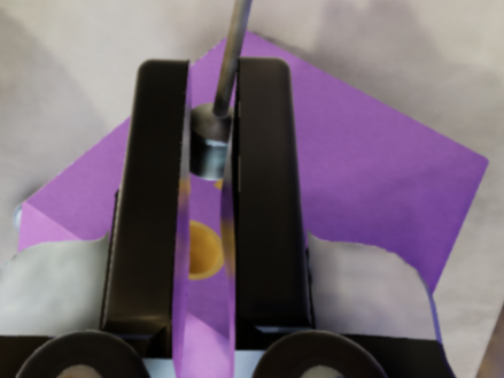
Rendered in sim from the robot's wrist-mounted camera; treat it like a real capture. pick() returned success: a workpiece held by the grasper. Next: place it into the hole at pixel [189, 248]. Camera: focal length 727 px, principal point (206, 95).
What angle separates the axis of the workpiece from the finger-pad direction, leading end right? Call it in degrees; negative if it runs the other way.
-8

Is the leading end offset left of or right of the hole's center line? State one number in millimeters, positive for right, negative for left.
-1.2

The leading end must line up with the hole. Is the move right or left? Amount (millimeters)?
right, 1.2 mm

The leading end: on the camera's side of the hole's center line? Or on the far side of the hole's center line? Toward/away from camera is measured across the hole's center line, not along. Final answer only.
camera's side

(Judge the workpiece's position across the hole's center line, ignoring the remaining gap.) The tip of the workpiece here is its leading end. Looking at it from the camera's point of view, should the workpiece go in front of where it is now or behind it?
behind

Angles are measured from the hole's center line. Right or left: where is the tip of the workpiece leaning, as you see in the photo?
right
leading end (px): (209, 164)
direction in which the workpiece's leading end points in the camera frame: [-0.15, 0.78, 0.60]
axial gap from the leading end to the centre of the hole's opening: 27.6 mm
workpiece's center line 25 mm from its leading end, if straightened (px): (256, 17)
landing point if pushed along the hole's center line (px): (171, 281)
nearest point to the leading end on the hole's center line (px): (228, 132)
